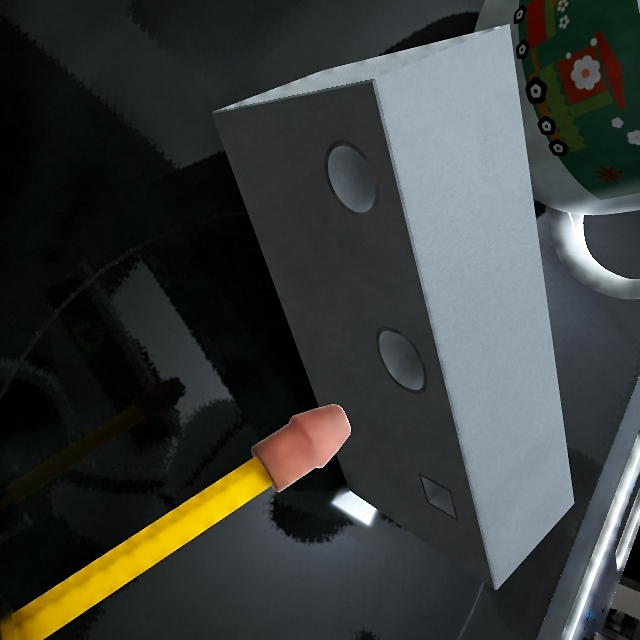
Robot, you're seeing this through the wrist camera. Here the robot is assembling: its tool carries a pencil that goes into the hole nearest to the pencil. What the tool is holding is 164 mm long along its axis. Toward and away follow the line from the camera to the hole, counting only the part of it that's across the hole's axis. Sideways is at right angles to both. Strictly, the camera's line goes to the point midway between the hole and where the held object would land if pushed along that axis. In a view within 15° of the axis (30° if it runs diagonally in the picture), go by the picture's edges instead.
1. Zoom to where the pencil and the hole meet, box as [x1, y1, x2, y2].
[200, 260, 560, 620]
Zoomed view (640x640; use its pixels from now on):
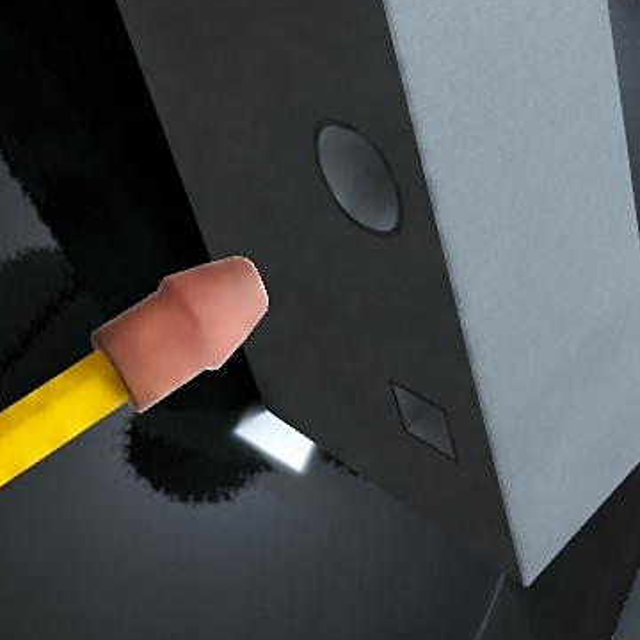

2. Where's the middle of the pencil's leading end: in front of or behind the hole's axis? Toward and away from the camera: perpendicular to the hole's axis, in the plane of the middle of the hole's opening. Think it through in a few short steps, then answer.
Leading end at (256, 279), hole at (357, 179)
Gap along the axis ≈ 20.0 mm
Pushed straight in, it lands at (360, 201)
Its miss has a component of 10.5 px away from the viewer
Scale that way ≈ 3.63 px/mm
Offset = 10.5 / 3.63 = 2.9 mm
So: behind

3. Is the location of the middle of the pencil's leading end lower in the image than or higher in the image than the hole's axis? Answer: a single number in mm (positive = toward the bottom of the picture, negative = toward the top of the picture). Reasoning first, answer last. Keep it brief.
Leading end at (256, 279), hole at (357, 179)
Gap along the axis ≈ 20.0 mm
Pushed straight in, it lands at (360, 201)
Its miss has a component of 19.9 px toward the bottom of the picture
Scale that way ≈ 7.2 px/mm
Offset = 19.9 / 7.2 = 2.8 mm
So: 2.8

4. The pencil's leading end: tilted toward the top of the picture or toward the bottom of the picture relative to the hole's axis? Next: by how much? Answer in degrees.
3° down

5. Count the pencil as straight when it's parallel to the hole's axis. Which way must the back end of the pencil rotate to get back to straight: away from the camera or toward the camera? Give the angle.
Toward the camera, 8°
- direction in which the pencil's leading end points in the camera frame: [0.82, -0.48, 0.32]
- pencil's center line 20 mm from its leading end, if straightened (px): (137, 369)
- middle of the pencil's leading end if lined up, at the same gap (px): (251, 257)
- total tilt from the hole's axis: 8°
